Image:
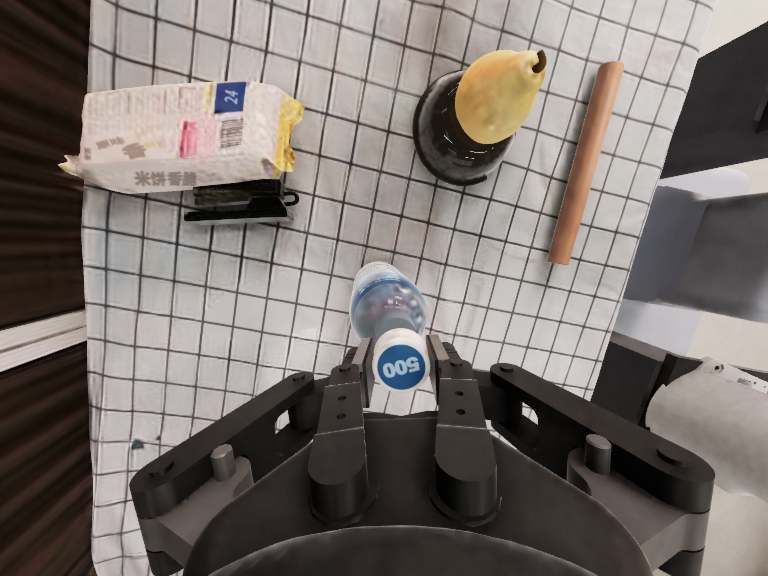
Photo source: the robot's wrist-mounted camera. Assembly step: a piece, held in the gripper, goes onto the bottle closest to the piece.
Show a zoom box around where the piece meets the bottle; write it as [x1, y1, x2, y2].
[340, 300, 450, 410]
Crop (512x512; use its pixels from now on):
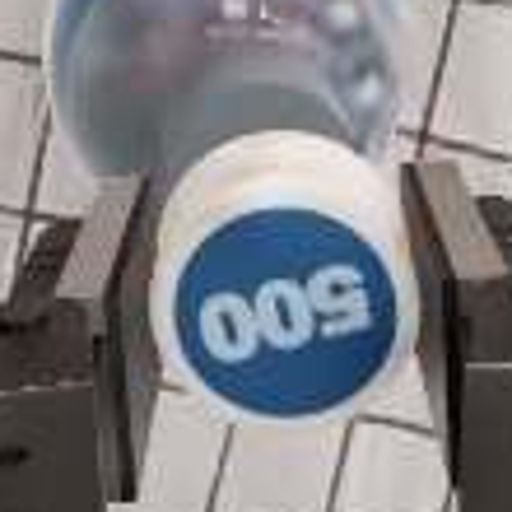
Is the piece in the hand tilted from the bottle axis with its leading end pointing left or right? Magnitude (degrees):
Right, 6.5 degrees
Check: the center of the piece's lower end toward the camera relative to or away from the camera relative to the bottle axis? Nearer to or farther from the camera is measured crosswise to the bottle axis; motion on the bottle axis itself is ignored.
Away
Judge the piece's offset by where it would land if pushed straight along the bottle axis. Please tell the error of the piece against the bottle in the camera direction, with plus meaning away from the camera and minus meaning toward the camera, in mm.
+4.8 mm
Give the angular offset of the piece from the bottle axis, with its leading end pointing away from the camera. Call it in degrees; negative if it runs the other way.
3.7
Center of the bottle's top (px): (264, 172)
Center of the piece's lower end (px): (282, 251)
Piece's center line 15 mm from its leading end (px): (284, 305)
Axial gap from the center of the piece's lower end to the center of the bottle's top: 14.4 mm
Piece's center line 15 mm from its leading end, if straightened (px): (301, 308)
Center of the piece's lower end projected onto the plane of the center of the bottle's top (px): (267, 206)
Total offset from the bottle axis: 5.0 mm
